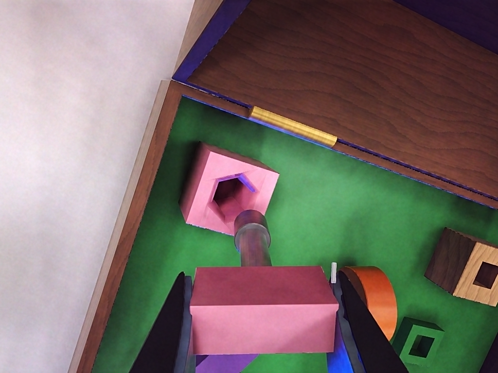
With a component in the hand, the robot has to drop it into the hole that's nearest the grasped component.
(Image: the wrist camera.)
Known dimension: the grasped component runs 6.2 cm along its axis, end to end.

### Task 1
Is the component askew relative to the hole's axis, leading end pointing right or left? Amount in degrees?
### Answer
Right, 12°

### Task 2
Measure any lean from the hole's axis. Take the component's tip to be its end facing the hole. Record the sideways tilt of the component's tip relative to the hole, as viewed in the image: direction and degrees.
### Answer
Right, 12°

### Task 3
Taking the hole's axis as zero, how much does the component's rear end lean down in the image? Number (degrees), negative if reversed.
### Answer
1

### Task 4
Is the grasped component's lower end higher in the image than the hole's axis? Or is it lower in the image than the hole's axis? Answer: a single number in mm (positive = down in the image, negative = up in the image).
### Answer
8.5

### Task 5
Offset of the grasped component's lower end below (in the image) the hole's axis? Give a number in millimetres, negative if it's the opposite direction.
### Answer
8.5

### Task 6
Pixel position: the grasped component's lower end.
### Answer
(250, 225)

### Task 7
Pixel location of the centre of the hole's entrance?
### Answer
(233, 198)

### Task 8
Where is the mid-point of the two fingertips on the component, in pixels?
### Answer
(260, 283)

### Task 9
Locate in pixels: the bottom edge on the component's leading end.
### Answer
(250, 240)

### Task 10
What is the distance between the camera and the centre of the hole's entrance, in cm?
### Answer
15.0 cm

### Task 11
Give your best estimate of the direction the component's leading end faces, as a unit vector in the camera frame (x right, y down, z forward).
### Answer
[-0.04, -0.26, 0.97]

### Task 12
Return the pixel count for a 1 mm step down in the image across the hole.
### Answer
2.8

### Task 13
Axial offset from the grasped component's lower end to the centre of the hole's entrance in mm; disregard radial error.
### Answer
4.9 mm

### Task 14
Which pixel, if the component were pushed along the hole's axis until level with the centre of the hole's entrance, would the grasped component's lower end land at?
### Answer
(246, 220)

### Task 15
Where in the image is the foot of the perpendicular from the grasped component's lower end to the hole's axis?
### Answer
(236, 202)

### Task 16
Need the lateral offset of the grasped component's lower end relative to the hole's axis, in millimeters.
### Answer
9.7 mm
